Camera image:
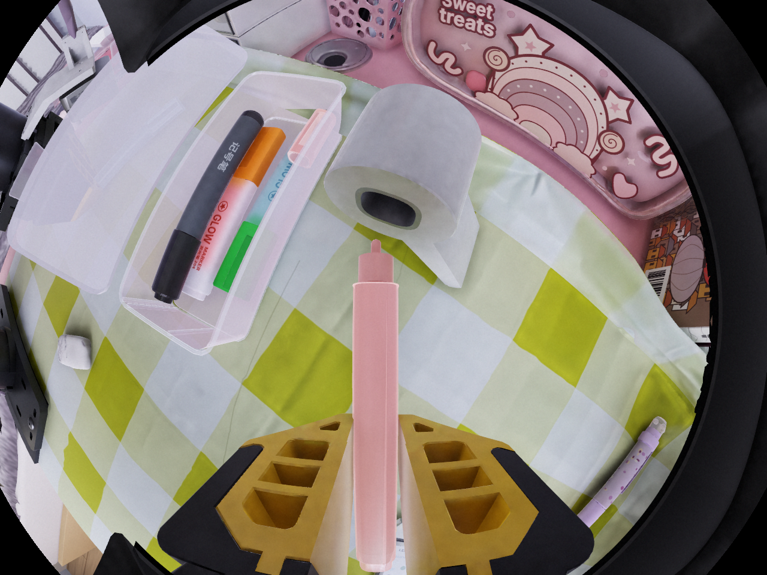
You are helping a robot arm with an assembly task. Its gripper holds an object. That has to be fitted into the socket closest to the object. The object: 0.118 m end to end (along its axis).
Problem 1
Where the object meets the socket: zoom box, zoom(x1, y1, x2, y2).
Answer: zoom(220, 170, 500, 450)
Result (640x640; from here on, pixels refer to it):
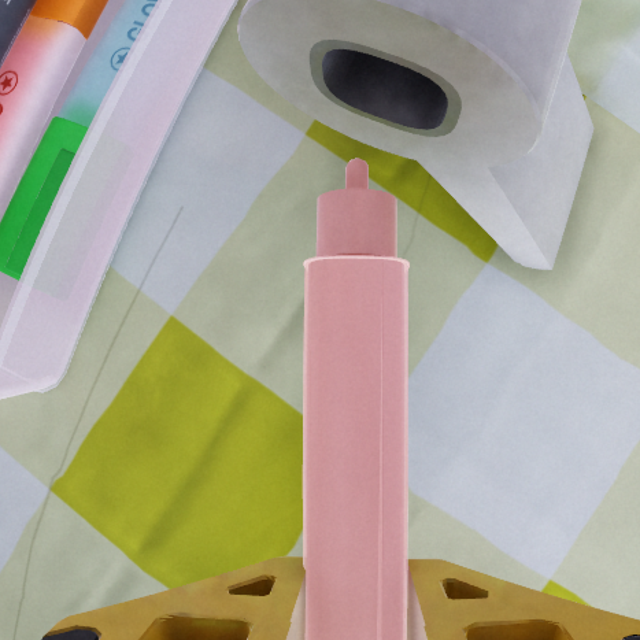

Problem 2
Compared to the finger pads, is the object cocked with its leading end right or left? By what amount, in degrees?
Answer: 0 degrees
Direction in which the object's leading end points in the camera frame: [0.00, -0.98, 0.20]
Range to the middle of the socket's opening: 10.3 cm
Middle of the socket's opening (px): [383, 91]
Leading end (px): [357, 158]

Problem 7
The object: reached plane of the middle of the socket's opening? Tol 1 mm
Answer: No
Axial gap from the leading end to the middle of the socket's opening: 11 mm

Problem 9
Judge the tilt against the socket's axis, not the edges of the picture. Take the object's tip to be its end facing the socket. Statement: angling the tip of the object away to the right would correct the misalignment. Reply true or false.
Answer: true

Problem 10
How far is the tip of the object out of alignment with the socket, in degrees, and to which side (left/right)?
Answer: 20 degrees, left
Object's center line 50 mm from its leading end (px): [355, 513]
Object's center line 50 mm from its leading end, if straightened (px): [226, 487]
